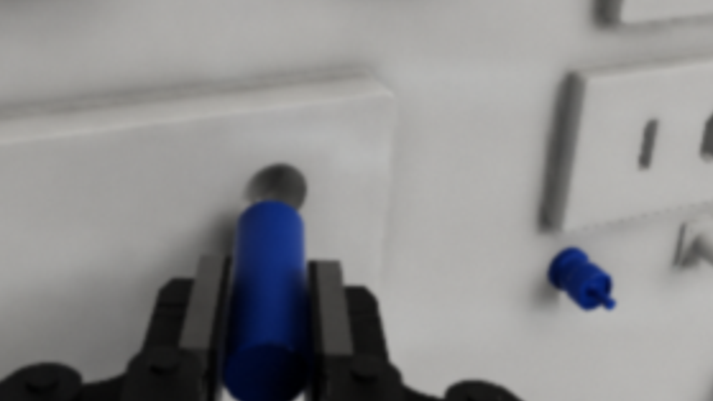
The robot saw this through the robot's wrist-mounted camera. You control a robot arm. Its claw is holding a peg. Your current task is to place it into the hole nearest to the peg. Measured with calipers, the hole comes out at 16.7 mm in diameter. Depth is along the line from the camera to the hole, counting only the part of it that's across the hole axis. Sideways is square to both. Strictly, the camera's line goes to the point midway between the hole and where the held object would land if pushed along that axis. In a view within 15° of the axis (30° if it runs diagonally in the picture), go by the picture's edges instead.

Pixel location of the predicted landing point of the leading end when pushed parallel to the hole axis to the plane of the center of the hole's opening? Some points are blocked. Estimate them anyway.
[258, 212]
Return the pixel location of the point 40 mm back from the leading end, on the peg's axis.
[266, 344]
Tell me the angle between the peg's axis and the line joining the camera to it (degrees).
33°
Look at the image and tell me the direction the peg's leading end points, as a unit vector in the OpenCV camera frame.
[-0.03, -0.36, 0.93]
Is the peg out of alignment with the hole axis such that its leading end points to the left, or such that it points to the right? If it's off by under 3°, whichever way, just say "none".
Right
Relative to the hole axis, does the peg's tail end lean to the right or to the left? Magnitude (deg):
Left, 19°
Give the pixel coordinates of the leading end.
[270, 229]
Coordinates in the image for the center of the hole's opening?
[274, 196]
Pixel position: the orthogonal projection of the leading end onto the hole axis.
[286, 212]
